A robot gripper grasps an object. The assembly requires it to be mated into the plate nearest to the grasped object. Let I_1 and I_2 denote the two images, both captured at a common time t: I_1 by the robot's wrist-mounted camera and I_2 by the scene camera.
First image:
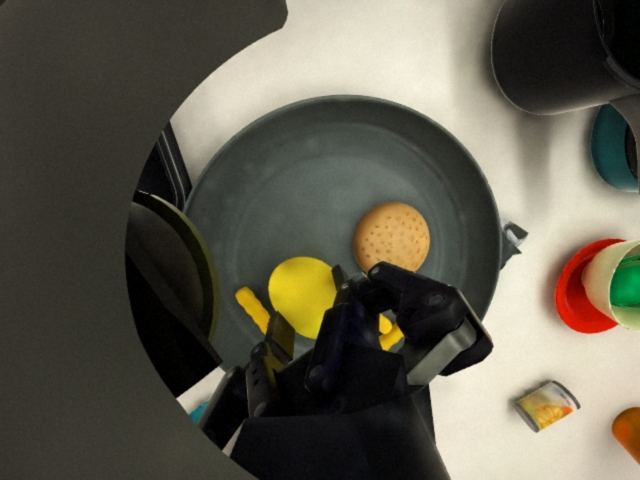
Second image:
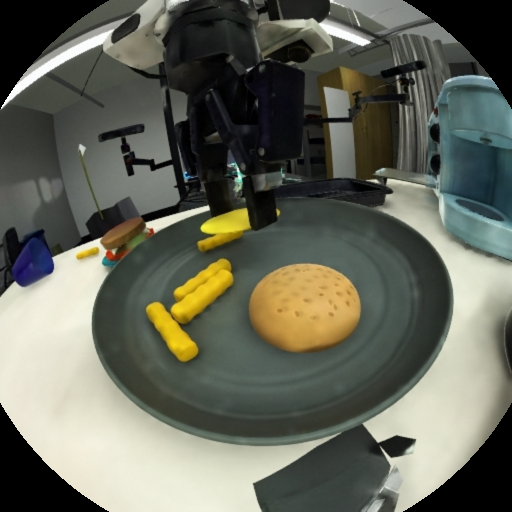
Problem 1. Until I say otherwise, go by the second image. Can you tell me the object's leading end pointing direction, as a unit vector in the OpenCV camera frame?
[0.12, 0.88, 0.45]
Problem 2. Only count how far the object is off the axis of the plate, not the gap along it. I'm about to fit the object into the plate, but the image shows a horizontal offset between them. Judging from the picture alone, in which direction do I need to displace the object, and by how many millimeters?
Right, 14.4 mm.
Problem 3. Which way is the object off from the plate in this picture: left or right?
left
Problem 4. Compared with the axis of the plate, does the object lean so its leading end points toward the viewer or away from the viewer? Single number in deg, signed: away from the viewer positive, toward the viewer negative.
-1
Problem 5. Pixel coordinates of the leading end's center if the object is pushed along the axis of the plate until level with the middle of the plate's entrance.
(243, 228)
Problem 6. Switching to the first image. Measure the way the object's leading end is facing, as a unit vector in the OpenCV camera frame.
[-0.06, -0.21, 0.97]
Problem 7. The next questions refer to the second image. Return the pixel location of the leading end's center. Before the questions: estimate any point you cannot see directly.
(242, 219)
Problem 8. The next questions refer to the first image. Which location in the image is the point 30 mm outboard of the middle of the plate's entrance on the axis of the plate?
(355, 291)
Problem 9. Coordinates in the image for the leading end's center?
(311, 298)
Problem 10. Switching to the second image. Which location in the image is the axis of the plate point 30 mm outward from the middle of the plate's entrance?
(258, 197)
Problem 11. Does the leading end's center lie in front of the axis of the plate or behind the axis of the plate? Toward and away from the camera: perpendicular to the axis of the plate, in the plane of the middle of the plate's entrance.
behind
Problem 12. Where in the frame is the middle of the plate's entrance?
(263, 238)
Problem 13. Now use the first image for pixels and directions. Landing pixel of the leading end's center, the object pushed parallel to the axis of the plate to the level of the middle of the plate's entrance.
(311, 293)
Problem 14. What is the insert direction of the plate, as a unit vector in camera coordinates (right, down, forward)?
[-0.09, -0.22, 0.97]
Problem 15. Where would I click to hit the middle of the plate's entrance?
(346, 275)
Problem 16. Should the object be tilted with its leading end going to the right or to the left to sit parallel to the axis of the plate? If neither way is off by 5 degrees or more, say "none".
none
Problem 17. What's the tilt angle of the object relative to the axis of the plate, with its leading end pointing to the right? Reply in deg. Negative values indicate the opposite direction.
1
